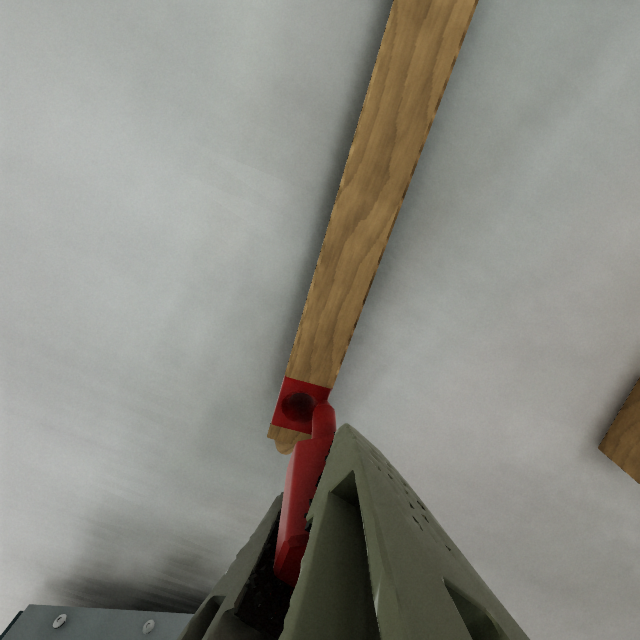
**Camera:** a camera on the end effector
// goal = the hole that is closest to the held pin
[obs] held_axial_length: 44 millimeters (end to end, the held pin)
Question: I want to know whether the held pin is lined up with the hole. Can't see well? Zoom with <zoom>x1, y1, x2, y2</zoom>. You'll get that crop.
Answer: <zoom>270, 370, 400, 500</zoom>
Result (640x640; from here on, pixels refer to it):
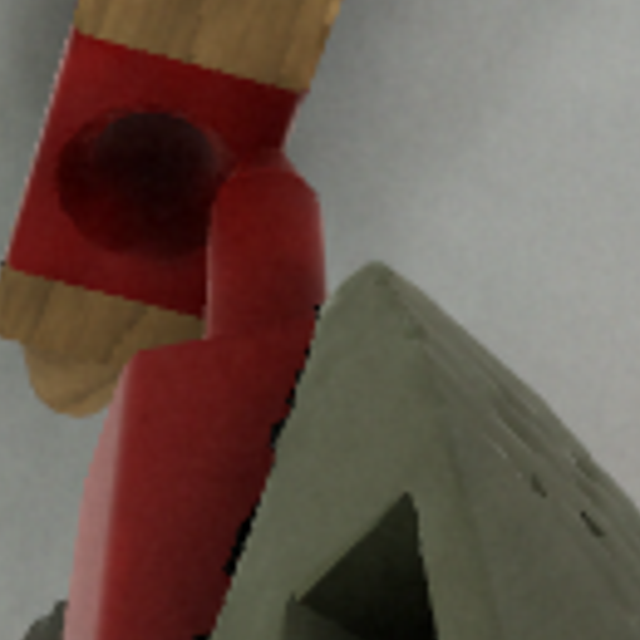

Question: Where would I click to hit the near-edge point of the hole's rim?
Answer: (155, 111)

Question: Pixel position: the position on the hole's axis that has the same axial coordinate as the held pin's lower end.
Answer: (149, 188)

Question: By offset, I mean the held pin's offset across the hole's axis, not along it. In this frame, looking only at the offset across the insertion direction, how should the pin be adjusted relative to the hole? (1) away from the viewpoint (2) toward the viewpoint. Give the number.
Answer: 1

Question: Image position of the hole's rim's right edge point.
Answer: (236, 191)

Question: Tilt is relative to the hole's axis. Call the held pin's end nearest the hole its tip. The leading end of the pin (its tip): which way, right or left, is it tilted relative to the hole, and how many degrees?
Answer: Left, 2°

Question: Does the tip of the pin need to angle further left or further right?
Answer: Further right

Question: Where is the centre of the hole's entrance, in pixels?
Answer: (150, 183)

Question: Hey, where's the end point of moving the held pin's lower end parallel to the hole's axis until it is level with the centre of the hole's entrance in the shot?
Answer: (265, 159)

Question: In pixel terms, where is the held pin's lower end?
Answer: (265, 163)

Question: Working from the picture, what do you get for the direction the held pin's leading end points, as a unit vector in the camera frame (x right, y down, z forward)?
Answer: [0.00, -0.35, 0.94]

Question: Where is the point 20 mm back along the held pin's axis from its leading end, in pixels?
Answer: (269, 414)

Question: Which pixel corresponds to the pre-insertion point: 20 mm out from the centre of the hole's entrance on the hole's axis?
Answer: (112, 435)

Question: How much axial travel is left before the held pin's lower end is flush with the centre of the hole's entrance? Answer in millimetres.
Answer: 0.5 mm
